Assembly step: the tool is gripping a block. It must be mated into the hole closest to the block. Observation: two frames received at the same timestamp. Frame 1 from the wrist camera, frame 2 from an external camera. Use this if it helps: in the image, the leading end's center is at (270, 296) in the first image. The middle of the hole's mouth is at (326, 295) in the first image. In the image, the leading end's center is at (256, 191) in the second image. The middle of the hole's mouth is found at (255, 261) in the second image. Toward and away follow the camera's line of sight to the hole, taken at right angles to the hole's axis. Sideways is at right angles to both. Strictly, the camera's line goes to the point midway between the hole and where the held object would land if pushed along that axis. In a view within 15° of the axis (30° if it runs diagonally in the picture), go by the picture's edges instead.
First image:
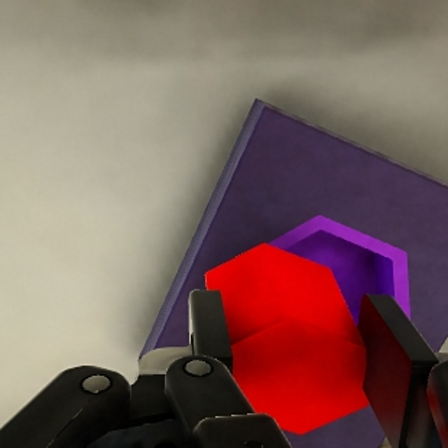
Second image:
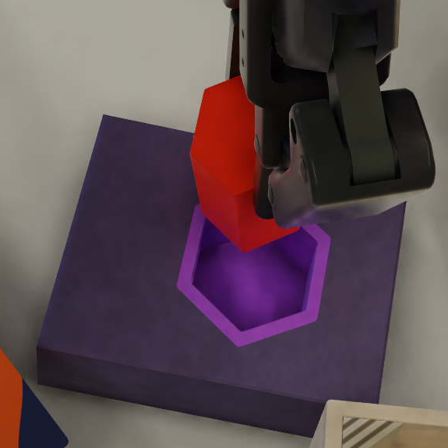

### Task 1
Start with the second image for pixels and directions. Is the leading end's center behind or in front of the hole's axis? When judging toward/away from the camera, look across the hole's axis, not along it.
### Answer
behind

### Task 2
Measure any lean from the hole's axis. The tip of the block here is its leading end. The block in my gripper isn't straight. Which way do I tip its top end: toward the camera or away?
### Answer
Away from the camera.

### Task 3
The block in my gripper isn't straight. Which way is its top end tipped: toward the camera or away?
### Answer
Toward the camera.

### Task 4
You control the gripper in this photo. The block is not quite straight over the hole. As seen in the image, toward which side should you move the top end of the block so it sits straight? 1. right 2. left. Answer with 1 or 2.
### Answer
1
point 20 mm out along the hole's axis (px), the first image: (340, 320)
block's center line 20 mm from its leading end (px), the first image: (281, 334)
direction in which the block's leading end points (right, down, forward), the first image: [-0.01, -0.50, 0.87]
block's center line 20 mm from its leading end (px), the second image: (252, 161)
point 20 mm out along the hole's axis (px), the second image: (262, 229)
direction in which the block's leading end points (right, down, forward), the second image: [-0.01, 0.47, 0.88]
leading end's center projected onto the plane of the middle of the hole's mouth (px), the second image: (252, 208)
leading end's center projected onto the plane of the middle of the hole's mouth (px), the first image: (267, 284)
